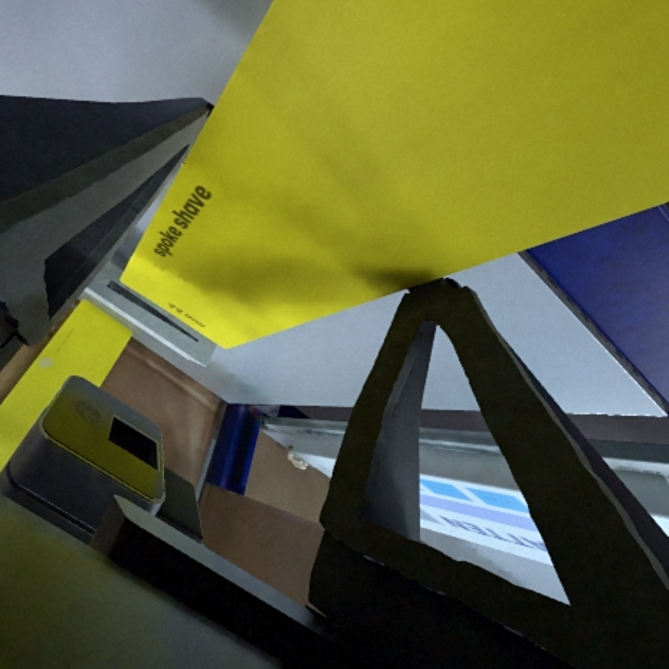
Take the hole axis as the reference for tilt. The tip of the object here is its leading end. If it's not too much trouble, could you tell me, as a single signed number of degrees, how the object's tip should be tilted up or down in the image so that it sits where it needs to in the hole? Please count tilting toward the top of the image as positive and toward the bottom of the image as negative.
+14°
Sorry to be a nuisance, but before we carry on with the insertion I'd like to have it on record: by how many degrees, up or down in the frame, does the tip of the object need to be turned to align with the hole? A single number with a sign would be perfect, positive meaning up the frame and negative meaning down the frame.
+14°
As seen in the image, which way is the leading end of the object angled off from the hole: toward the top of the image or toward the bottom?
bottom
